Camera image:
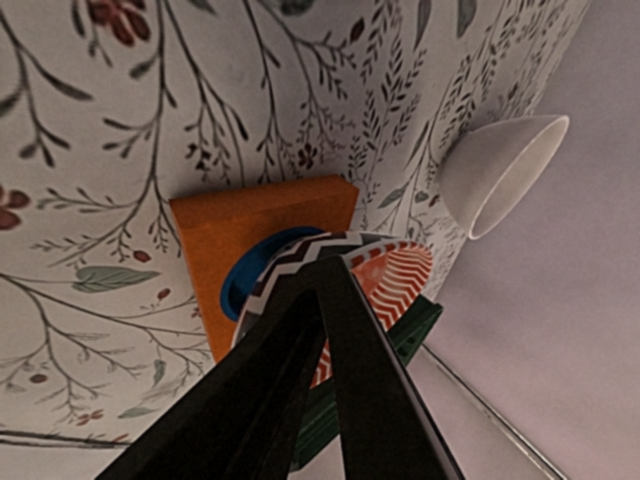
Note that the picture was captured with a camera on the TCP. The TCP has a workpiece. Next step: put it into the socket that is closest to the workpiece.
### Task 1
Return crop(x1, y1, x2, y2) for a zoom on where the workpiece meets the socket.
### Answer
crop(200, 90, 440, 330)
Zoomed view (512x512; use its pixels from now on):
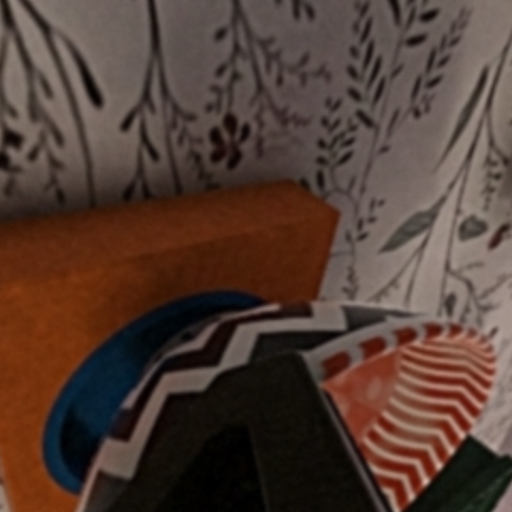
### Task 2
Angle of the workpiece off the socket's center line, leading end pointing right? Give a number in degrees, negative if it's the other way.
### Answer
3.3
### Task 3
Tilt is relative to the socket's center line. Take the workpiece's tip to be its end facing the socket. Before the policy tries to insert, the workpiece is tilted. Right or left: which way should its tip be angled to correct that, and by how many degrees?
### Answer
Left, 3.3 degrees
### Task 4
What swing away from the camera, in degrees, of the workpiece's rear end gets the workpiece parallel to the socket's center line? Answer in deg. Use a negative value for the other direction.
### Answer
-0.3
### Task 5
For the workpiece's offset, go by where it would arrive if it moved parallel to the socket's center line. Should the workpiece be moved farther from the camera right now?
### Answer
Yes
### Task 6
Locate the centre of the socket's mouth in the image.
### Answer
(180, 403)
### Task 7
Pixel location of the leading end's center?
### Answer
(208, 375)
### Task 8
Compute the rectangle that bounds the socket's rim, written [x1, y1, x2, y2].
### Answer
[59, 304, 276, 488]
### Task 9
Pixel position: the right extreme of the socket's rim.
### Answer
(272, 331)
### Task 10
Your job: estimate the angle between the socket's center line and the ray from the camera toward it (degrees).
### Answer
55.5°
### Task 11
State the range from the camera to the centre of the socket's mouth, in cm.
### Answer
16.3 cm
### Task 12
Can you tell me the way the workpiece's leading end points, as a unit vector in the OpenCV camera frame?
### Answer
[-0.53, -0.61, 0.59]
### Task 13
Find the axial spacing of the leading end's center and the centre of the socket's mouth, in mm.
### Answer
3 mm
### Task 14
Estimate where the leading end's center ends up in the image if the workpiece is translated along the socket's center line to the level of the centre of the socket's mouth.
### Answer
(203, 368)
